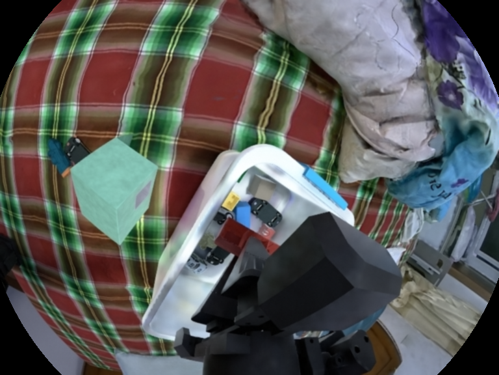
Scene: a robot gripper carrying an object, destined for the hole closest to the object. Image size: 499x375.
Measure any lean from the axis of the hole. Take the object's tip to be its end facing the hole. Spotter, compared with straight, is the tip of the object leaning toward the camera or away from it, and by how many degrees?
Away from the camera, 5°
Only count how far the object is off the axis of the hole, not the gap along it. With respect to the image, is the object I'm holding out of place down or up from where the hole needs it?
up
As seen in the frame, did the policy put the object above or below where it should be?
Above
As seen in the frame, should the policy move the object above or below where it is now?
Below
